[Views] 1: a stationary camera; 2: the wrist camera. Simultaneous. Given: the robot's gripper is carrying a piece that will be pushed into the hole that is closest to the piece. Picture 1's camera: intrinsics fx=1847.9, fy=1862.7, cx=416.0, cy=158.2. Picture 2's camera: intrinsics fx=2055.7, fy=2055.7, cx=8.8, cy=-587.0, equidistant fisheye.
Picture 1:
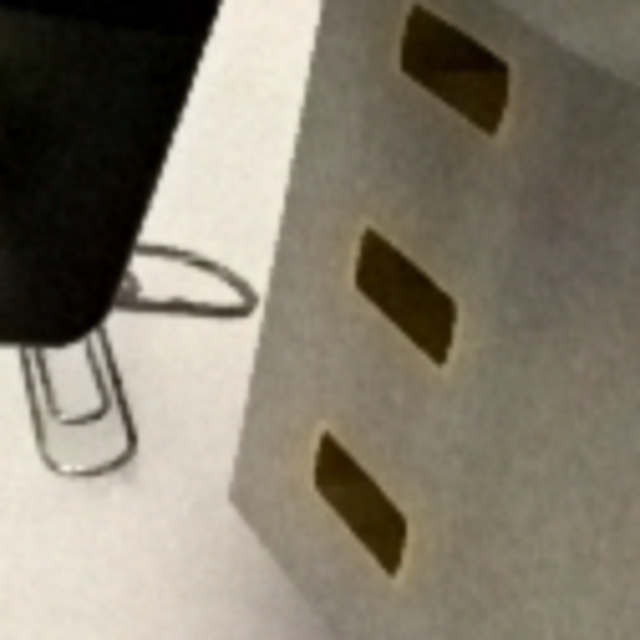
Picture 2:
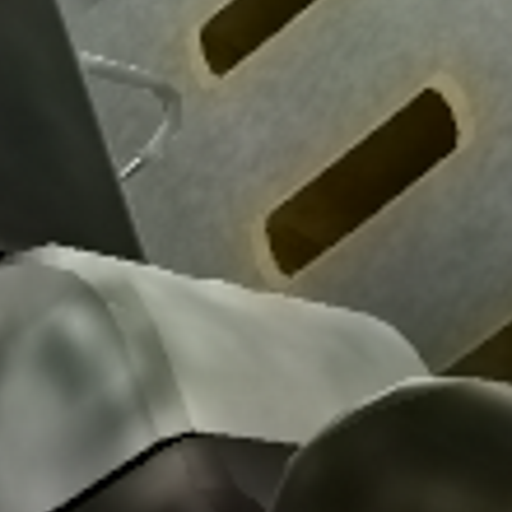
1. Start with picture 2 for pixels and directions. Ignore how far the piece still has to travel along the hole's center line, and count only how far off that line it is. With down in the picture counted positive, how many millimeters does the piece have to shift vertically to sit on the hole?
-5 mm
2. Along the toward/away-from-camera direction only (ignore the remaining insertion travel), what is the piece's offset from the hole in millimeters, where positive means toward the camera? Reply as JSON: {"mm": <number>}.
{"mm": 1}
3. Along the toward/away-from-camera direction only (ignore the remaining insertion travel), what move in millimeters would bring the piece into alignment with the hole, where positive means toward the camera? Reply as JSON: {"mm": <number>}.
{"mm": -1}
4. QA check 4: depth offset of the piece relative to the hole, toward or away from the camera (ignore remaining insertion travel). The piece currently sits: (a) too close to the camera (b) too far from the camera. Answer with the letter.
a
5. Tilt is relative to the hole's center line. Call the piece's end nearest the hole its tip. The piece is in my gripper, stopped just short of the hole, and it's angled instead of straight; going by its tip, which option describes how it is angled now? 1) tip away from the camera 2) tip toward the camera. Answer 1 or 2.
1
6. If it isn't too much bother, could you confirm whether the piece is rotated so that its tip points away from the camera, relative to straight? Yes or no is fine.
Yes
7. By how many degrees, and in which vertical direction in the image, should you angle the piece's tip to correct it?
11° down
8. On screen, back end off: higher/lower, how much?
Lower, 11°
